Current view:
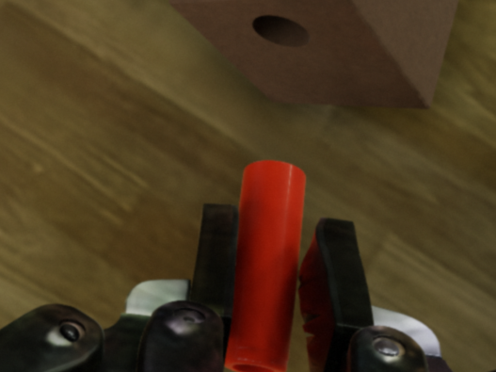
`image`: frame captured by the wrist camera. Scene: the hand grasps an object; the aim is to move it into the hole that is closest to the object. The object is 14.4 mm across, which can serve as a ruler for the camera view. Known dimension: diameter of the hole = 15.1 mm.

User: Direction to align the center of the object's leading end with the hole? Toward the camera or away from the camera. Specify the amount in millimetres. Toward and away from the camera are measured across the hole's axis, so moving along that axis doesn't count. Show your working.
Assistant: Leading end at [274, 174], hole at [281, 31]
Gap along the axis ≈ 37.3 mm
Pushed straight in, it lands at [318, 35]
Its miss has a component of 7.1 px toward the camera
Scale that way ≈ 1.84 px/mm
Offset = 7.1 / 1.84 = 3.9 mm
=> 3.9 mm away
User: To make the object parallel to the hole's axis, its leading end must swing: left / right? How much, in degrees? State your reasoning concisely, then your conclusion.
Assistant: Leading end at [274, 174]
30 mm back along its center line: [261, 299]
If it were straight, that would be at [234, 297]
The difference has a component of 24.3 px right
At about 4.64 px/mm, that's 24.3 / 4.64 = 5.2 mm
Its tail end leans asin(5.2 / 30) = 10° that way, so its leading end points left
=> 10° right
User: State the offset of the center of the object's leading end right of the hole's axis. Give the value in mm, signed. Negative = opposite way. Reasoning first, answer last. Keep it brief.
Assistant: Leading end at [274, 174], hole at [281, 31]
Gap along the axis ≈ 37.3 mm
Pushed straight in, it lands at [318, 35]
Its miss has a component of 37.2 px right
Scale that way ≈ 4.04 px/mm
Offset = 37.2 / 4.04 = 9.2 mm
=> +9.2
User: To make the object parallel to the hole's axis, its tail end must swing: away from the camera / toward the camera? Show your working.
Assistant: If it were straight, the object would be seen about 74° from end-on
It's seen about 64° from end-on
Its tail end leans 74 - 64 = 10° toward the camera, so its leading end points away from the camera
=> Away
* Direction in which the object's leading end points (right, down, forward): [0.16, -0.88, 0.45]
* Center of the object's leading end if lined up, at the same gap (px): [235, 166]
